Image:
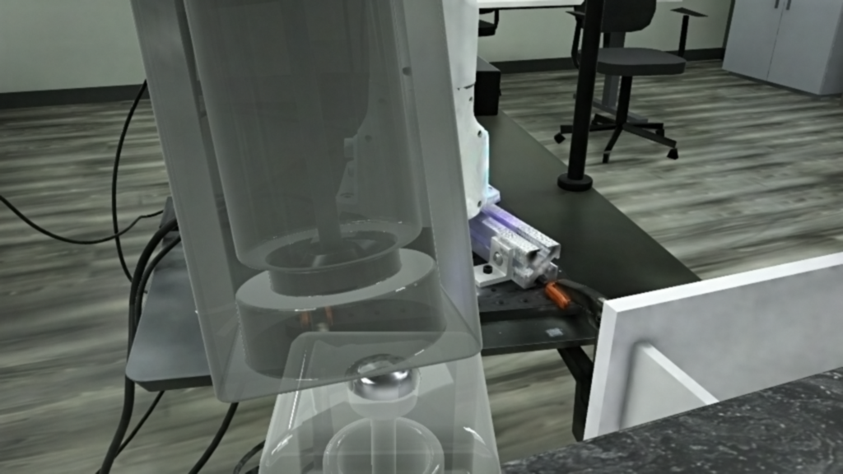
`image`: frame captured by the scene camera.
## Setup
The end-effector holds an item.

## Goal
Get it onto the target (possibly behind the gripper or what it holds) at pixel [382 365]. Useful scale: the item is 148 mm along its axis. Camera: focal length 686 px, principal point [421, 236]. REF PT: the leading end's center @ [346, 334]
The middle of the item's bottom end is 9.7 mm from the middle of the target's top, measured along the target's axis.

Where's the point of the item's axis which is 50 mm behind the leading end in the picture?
[305, 85]

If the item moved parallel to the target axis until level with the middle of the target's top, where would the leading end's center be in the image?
[348, 373]

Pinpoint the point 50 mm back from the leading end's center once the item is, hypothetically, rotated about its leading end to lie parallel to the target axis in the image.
[337, 89]

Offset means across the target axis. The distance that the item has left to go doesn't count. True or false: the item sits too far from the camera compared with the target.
False

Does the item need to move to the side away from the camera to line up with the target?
Yes

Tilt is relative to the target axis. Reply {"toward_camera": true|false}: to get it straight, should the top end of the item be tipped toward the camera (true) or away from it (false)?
{"toward_camera": true}
